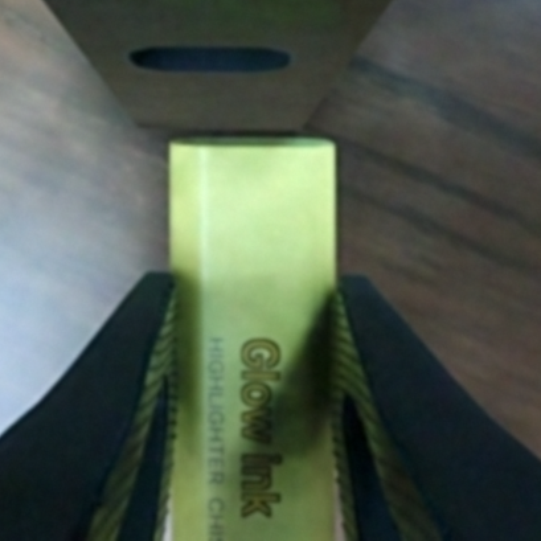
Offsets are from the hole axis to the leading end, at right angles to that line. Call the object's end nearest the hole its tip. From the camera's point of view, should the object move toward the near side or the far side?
Toward the far side.
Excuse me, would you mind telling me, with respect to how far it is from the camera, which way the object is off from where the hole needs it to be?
Too near the camera
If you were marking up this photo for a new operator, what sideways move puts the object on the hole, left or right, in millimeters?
Left, 6.6 mm
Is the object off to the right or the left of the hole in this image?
The right
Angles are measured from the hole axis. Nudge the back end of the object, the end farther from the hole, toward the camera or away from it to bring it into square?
Toward the camera
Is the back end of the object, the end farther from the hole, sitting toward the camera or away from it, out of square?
Away from it
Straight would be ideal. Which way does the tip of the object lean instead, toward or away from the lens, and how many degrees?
Toward the lens, 13°
